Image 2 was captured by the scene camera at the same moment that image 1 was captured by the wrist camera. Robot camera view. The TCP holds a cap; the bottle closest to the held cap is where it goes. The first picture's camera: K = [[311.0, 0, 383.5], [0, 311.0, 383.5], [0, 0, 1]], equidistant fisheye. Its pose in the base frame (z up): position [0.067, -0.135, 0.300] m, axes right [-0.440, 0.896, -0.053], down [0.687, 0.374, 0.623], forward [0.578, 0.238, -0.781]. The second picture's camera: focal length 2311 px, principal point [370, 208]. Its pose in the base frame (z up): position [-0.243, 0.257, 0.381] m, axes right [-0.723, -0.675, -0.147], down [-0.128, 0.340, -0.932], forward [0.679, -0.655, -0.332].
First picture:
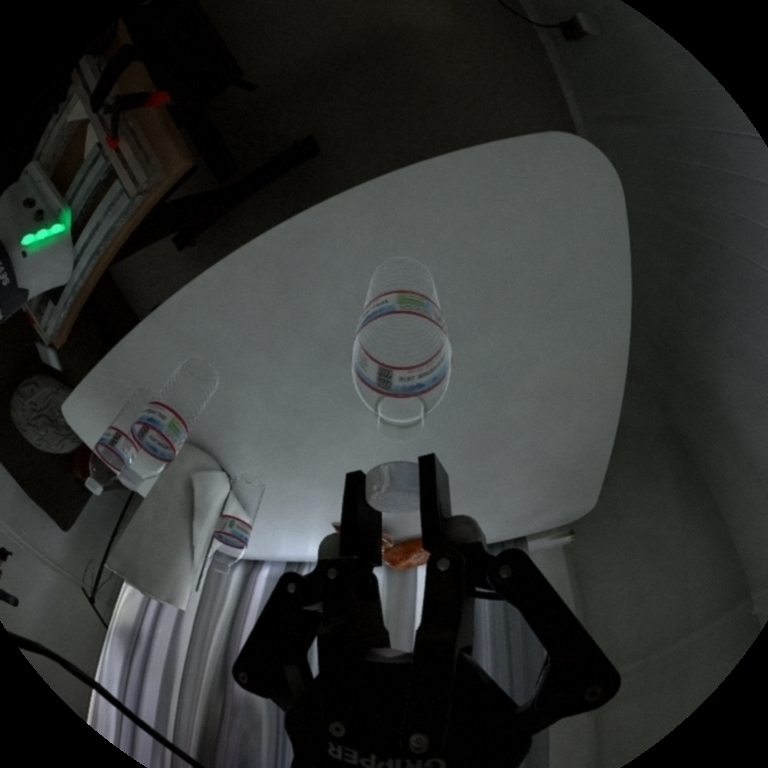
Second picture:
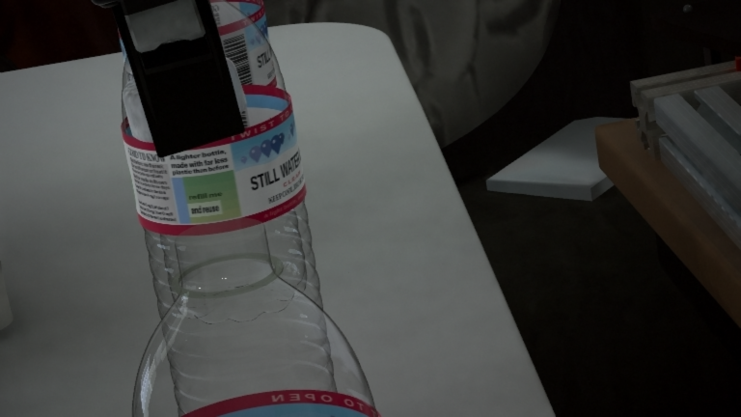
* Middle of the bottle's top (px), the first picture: [400, 425]
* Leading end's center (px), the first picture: [399, 477]
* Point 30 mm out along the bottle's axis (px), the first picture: [399, 475]
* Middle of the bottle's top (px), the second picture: [219, 234]
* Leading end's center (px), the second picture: [190, 119]
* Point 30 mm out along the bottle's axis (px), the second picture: [198, 117]
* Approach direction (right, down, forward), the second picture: [0.15, 0.93, 0.33]
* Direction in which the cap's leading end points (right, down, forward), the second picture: [0.24, 0.91, 0.34]
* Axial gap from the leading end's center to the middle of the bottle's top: 29.6 mm
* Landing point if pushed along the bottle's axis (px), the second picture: [211, 234]
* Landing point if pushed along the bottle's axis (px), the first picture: [400, 428]
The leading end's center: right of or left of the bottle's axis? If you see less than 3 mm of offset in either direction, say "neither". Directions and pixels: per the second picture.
neither
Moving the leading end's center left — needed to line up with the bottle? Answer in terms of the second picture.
No
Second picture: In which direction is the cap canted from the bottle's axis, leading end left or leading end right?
Right
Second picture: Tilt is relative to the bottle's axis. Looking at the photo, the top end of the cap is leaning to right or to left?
left
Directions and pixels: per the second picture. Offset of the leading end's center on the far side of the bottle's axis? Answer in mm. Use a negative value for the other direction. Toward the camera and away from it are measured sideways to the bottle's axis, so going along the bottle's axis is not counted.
1.1
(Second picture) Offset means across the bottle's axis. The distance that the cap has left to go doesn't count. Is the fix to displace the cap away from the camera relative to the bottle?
No
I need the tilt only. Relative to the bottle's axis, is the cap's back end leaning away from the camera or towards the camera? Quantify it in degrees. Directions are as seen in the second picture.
0.2° towards
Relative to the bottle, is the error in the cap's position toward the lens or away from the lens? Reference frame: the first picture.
Away from the lens
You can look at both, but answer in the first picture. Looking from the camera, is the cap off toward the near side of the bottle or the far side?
Far side
